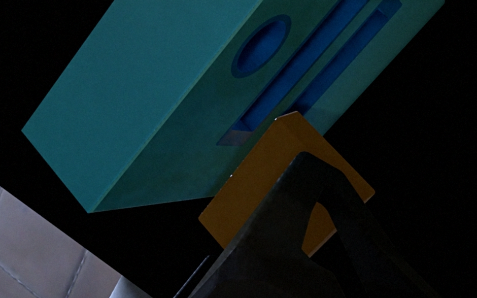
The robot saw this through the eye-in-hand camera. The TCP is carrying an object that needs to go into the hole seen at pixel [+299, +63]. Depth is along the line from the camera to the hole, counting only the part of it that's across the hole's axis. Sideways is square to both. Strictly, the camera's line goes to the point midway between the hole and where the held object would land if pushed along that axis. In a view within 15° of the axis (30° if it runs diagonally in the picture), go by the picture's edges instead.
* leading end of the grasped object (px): (245, 166)
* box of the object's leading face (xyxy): [196, 109, 297, 218]
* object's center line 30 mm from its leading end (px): (309, 237)
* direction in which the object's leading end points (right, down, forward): [-0.65, -0.72, 0.24]
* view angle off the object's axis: 76°
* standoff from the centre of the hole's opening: 3 mm
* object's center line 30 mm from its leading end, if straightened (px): (310, 235)
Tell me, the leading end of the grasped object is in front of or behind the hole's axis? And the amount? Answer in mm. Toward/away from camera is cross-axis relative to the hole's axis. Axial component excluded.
behind, 23 mm
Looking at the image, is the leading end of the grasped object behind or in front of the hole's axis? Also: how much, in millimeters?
behind, 23 mm
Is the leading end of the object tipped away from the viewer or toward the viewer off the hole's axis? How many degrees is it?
toward, 3°
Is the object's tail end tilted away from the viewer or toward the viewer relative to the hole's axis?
away
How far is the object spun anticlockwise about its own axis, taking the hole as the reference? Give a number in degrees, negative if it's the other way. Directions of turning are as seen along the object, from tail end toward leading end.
16
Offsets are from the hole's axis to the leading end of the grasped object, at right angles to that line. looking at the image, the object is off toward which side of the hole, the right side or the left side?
the left side
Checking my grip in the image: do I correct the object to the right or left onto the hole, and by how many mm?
Right, 33 mm
